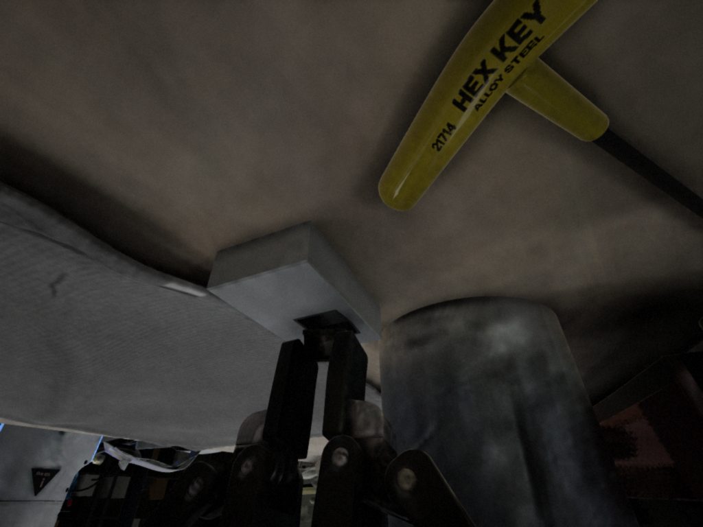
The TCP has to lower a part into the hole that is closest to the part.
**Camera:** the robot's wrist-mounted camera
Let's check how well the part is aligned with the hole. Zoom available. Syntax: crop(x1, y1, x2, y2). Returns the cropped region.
crop(280, 270, 380, 370)
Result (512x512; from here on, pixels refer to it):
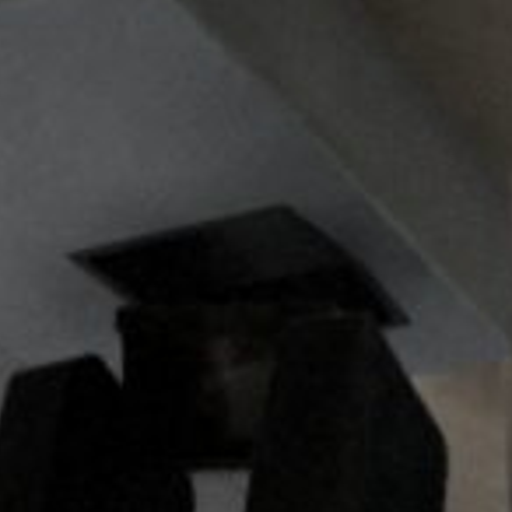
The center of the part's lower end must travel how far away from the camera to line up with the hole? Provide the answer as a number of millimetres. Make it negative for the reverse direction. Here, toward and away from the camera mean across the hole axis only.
3.5
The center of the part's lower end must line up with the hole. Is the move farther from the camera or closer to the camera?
farther
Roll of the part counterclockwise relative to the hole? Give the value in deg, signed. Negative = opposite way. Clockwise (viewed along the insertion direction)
-19
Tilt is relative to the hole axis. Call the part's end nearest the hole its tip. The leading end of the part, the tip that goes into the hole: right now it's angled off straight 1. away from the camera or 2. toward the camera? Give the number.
2
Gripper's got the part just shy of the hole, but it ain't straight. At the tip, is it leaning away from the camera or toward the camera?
Toward
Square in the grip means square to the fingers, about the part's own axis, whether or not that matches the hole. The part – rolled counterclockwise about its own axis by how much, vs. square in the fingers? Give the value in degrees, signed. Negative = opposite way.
-15
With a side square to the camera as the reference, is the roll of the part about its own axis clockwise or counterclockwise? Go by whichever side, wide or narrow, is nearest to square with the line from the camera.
counterclockwise
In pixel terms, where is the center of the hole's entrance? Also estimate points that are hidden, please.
(250, 290)
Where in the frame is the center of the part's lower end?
(250, 338)
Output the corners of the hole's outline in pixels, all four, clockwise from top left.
(82, 257), (291, 211), (405, 321), (214, 358)
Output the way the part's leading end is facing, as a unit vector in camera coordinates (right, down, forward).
[0.01, -0.89, 0.45]
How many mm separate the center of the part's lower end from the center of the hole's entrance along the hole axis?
5.9 mm
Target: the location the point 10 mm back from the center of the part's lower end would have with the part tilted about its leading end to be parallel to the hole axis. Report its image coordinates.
(246, 460)
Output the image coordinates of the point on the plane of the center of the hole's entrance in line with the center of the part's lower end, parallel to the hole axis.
(252, 272)
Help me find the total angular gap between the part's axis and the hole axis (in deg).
9°
